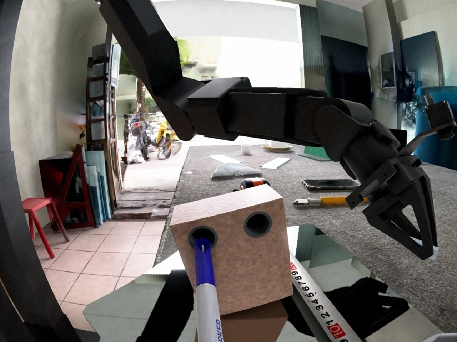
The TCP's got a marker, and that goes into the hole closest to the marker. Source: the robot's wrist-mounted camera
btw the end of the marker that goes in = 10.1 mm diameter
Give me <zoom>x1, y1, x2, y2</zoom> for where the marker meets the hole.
<zoom>140, 190, 240, 290</zoom>
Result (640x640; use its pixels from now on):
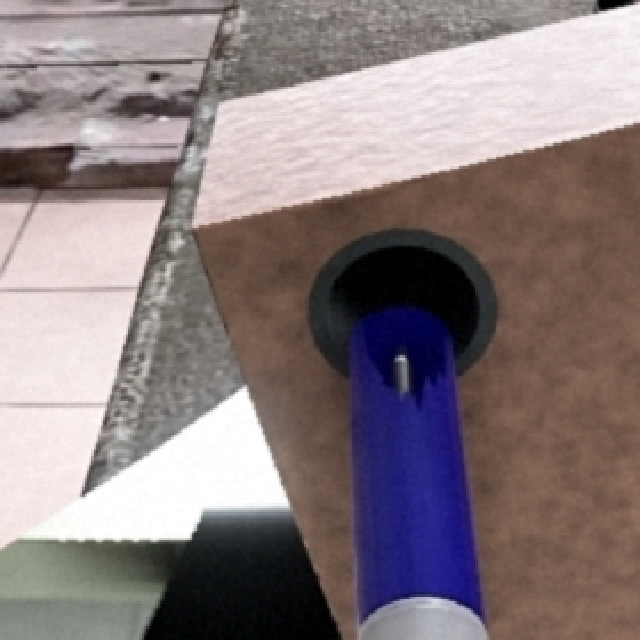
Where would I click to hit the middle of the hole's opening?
(402, 313)
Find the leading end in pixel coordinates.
(400, 344)
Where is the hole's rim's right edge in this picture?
(480, 307)
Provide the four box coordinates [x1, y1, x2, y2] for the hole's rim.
[325, 245, 480, 378]
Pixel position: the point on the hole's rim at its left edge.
(325, 318)
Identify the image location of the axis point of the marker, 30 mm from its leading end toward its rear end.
(415, 561)
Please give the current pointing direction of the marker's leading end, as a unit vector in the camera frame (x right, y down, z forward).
[-0.14, -0.34, 0.93]
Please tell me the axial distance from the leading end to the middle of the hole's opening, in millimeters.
2.2 mm
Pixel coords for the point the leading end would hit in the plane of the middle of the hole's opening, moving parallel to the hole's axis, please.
(399, 333)
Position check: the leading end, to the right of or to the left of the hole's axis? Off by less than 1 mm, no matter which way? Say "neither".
neither
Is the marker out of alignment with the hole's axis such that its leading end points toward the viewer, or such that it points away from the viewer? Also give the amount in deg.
toward, 8°
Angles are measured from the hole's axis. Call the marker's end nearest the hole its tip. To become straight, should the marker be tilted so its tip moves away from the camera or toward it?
It should be tilted so its tip moves away from the camera.
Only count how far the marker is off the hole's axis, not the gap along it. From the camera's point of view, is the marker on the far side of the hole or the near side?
The far side
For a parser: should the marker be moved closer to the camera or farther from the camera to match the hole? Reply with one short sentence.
It should be moved closer to the camera.
